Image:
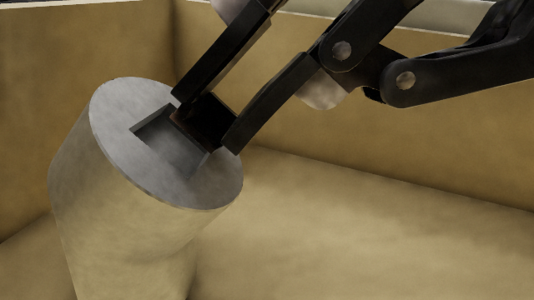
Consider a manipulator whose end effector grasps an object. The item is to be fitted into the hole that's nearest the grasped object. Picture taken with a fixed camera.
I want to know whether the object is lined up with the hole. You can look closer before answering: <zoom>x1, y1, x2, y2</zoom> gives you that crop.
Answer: <zoom>110, 30, 300, 220</zoom>
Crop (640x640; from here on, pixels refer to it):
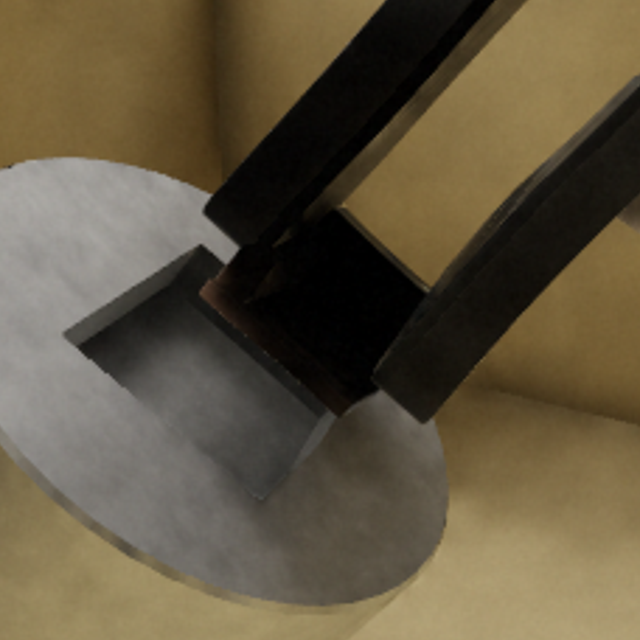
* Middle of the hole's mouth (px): (230, 364)
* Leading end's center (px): (305, 340)
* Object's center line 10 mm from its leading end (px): (369, 266)
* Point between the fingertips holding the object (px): (335, 301)
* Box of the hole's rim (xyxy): [60, 242, 363, 509]
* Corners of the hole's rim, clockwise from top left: (60, 333), (201, 242), (363, 387), (265, 509)
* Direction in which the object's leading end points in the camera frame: [-0.67, 0.70, 0.24]
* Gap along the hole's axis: 4.5 mm
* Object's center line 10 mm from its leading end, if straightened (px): (365, 273)
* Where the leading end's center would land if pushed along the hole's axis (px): (280, 368)
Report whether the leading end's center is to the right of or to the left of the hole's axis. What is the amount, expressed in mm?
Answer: 3.8 mm right
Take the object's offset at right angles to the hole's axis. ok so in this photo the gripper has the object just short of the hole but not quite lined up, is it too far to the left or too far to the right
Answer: too far to the right
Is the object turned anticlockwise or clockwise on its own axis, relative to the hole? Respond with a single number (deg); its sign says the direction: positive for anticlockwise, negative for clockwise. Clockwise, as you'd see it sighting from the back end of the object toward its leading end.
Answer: -5
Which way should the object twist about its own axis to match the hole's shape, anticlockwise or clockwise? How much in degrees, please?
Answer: 5° anticlockwise
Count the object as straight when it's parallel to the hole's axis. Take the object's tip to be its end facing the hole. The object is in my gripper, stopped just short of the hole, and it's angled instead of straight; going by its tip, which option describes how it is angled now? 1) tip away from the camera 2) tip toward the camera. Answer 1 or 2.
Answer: 2
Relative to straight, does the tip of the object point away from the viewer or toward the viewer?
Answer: toward
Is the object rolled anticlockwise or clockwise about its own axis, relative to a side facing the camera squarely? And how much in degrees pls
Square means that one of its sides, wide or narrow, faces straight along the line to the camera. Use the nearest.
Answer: 7° clockwise
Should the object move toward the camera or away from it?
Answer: toward
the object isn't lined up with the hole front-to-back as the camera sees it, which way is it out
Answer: back, away from the camera
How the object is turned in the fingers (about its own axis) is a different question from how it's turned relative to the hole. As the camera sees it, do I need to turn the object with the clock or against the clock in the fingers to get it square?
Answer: against
